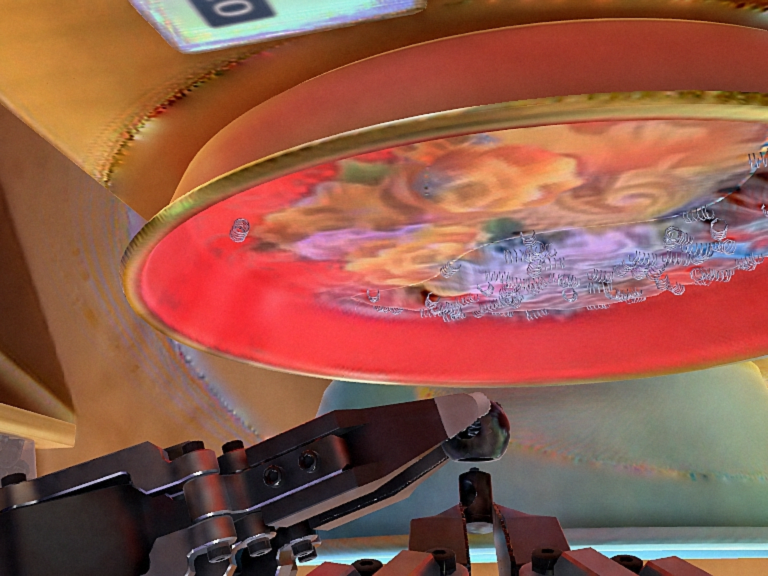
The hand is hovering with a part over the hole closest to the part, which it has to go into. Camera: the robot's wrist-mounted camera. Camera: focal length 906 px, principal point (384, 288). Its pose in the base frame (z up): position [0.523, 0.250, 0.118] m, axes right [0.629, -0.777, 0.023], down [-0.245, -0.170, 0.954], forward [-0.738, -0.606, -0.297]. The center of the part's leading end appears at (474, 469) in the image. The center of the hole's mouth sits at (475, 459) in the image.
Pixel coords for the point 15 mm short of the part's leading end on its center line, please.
(477, 527)
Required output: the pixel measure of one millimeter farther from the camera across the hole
0.5
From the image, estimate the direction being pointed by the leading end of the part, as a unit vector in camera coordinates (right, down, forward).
[0.00, -0.84, 0.55]
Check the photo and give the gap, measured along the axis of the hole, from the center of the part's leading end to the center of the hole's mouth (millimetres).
2.0 mm
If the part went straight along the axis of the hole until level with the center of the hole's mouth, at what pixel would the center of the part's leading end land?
(473, 461)
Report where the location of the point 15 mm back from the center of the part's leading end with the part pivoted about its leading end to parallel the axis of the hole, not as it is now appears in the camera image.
(477, 530)
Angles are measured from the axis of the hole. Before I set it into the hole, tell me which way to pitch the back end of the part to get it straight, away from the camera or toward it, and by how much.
Away from the camera by 16°
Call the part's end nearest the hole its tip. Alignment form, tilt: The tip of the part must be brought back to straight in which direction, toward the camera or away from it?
The tip must be brought back 16° toward the camera.
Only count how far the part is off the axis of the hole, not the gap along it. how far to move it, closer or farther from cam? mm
closer, 3.4 mm
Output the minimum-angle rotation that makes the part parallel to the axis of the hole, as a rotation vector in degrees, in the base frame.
[11, -11, 0]
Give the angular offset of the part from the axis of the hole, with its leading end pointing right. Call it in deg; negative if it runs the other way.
0
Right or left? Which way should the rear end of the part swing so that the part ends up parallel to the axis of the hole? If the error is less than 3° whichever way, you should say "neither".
neither
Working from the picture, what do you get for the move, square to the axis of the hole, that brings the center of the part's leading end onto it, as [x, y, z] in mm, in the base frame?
[2.8, 2.0, 0.0]
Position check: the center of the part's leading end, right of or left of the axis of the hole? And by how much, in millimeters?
left, 0.5 mm
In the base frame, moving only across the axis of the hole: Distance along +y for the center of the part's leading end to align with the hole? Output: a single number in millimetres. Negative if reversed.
2.0
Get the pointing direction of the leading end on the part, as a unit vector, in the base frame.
[-0.20, -0.19, -0.96]
